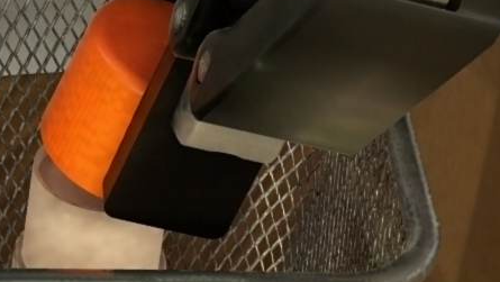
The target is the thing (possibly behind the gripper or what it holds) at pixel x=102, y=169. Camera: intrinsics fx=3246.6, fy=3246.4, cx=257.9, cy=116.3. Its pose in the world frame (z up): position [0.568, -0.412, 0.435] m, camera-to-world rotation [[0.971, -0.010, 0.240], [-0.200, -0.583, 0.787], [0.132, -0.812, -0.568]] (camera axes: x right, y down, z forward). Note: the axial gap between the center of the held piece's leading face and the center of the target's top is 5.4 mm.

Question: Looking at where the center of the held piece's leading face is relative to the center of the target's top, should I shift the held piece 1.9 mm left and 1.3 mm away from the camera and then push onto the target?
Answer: Not yet. Swing the held piece's back end 15° left and 4° away from the camera, pivoting on its lower end. Then make that move, and slide it straight on.

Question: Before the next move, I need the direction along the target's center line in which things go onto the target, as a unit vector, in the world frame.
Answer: [0.00, 0.00, -1.00]

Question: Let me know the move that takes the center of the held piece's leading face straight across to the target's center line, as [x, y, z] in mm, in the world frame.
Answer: [-1.5, 1.7, 0.0]

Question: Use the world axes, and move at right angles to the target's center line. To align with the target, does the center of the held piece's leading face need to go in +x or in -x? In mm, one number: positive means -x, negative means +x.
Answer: +1.5

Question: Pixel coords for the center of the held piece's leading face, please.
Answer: (116, 150)

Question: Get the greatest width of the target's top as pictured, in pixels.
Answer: 139

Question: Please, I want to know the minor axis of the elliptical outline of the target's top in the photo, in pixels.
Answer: 81

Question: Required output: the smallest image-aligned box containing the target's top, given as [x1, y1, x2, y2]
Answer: [32, 128, 170, 211]

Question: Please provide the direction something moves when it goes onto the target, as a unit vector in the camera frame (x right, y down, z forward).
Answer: [-0.13, 0.81, 0.57]

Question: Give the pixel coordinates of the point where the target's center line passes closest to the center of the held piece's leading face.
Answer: (105, 144)

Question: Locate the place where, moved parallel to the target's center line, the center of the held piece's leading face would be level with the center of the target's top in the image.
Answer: (112, 175)

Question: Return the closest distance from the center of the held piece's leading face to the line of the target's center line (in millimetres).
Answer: 2.3
